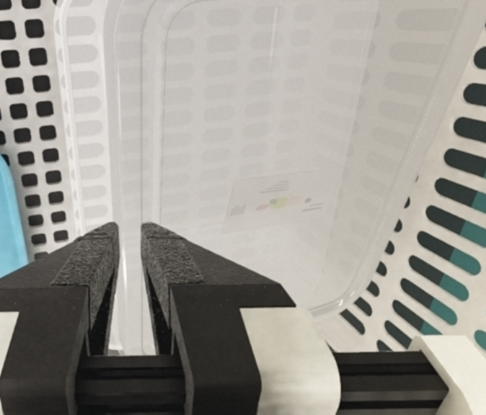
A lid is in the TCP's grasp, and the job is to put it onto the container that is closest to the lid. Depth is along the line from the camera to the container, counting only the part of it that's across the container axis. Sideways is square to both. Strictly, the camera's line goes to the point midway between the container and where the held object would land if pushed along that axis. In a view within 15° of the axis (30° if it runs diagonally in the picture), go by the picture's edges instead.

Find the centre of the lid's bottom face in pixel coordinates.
(271, 188)
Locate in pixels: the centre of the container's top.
(219, 183)
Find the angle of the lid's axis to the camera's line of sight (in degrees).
49.3
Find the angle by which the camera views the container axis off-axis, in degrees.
35.8
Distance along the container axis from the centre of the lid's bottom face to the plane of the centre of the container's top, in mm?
20 mm
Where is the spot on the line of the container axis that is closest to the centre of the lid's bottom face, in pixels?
(238, 199)
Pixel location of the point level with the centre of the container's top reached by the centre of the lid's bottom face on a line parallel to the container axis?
(249, 172)
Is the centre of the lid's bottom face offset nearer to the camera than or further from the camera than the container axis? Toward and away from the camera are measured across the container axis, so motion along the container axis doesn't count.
further
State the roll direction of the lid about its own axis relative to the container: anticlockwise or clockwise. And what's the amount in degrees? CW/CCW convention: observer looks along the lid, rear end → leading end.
1.5 deg anticlockwise
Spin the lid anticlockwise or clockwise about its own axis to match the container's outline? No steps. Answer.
clockwise
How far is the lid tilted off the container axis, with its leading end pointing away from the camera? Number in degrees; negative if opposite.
-8.1
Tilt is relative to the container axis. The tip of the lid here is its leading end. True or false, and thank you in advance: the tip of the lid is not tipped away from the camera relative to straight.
True
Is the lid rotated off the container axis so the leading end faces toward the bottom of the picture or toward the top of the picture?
up
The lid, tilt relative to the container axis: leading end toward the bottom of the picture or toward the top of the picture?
up
